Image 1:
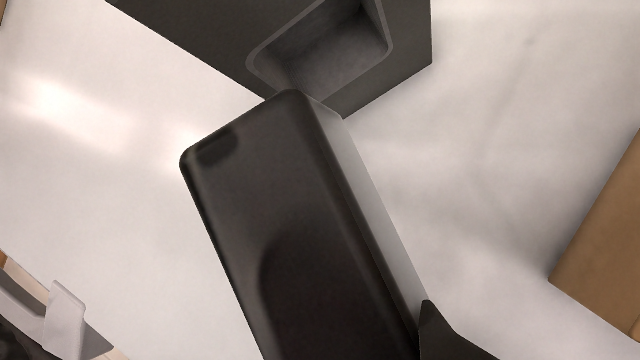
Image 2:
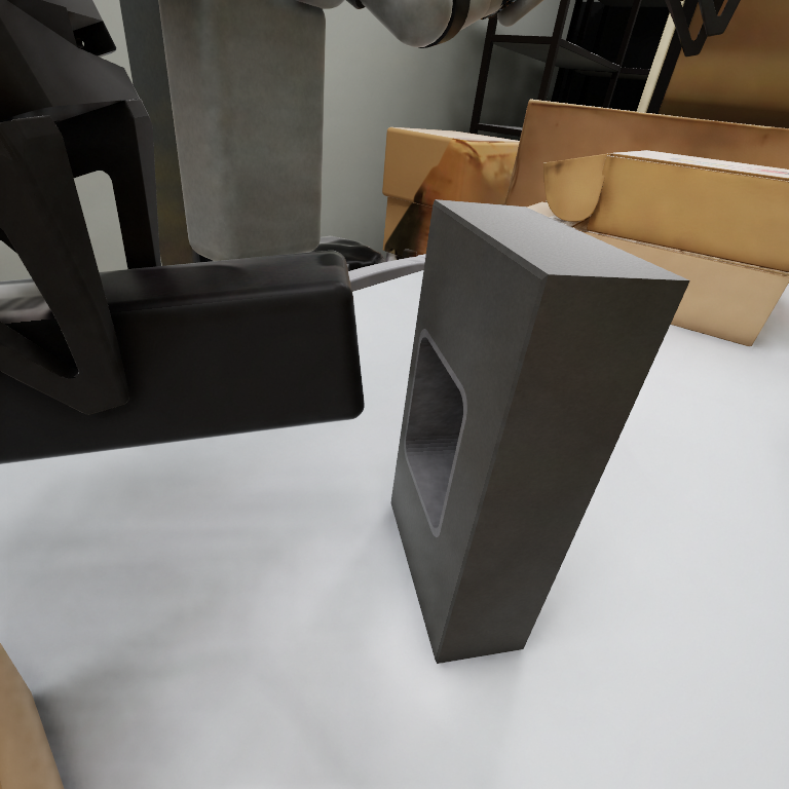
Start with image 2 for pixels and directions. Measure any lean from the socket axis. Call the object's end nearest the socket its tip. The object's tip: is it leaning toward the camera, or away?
toward
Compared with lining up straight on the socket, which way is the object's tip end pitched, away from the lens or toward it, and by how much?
Toward the lens, 8°
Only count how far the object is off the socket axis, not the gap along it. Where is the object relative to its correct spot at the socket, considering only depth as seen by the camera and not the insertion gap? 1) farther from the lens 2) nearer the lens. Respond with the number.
1
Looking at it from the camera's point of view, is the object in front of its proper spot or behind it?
behind
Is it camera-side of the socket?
No.
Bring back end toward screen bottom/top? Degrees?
Toward screen top, 6°
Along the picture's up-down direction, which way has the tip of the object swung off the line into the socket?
Upward
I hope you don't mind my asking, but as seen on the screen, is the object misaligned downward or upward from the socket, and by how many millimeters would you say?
Upward, 36 mm
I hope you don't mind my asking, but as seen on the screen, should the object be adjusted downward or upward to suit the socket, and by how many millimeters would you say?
Downward, 36 mm
